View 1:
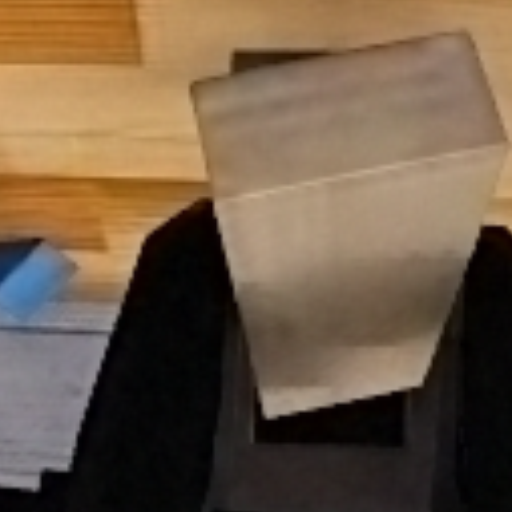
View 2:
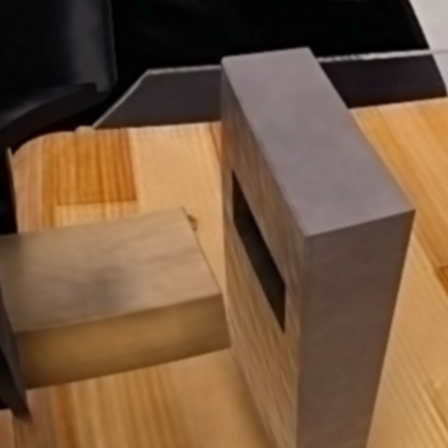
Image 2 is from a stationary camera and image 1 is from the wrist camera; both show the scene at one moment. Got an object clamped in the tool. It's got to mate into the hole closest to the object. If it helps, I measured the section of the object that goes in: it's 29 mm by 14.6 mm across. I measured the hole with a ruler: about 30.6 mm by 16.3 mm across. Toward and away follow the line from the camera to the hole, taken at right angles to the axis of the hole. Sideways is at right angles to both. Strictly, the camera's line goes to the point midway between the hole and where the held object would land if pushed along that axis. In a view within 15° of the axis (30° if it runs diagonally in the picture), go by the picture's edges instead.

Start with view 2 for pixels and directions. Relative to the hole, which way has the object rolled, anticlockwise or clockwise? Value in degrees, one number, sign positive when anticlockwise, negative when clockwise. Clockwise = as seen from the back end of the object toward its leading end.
14

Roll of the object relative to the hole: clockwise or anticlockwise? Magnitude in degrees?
anticlockwise, 14°

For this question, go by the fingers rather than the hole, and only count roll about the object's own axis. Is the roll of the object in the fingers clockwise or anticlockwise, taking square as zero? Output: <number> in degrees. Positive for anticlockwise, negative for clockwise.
17

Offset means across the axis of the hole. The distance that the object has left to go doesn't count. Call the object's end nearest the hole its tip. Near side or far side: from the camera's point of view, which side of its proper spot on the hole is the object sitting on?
Far side

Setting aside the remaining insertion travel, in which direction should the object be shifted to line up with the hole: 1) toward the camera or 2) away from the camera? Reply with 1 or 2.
1

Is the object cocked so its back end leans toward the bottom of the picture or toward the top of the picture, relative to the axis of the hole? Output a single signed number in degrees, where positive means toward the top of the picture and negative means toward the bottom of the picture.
0

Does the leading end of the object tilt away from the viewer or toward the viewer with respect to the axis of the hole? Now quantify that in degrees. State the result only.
0°
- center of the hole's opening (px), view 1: (331, 402)
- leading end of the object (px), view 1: (335, 365)
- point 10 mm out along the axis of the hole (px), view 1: (332, 390)
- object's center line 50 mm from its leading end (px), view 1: (343, 270)
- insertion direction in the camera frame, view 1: [0.09, 0.27, 0.96]
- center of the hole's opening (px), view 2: (256, 250)
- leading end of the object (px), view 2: (206, 273)
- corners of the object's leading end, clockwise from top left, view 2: (184, 204), (224, 290), (233, 348), (192, 259)
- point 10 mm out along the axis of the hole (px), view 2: (206, 260)
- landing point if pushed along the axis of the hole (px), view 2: (255, 263)
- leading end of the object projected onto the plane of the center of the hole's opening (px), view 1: (334, 378)

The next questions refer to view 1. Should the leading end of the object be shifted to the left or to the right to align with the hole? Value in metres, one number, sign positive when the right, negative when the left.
-0.0007
